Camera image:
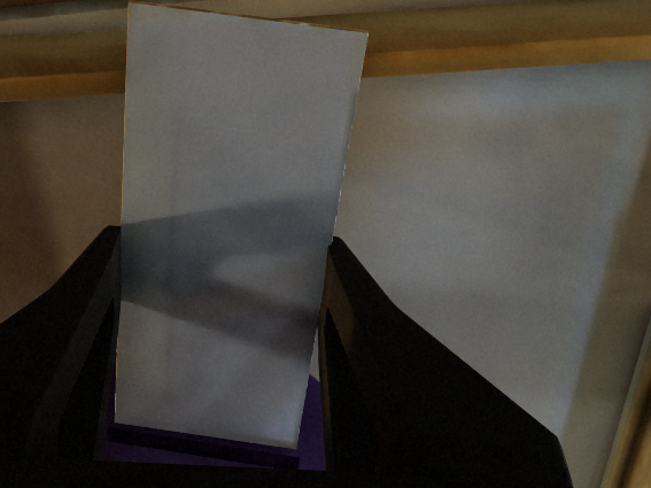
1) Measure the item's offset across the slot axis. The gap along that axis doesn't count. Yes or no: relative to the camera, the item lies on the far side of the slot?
Yes
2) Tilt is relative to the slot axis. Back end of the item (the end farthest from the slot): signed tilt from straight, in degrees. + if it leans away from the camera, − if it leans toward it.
8.1°
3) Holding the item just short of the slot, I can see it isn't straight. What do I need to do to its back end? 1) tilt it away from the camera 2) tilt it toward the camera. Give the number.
2
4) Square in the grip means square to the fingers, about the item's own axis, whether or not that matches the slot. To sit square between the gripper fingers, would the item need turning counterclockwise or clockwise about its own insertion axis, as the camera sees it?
Counterclockwise
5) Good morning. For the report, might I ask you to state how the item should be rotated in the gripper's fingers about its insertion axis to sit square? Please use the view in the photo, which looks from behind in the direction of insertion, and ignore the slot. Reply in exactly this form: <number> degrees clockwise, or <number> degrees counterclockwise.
6.6 degrees counterclockwise
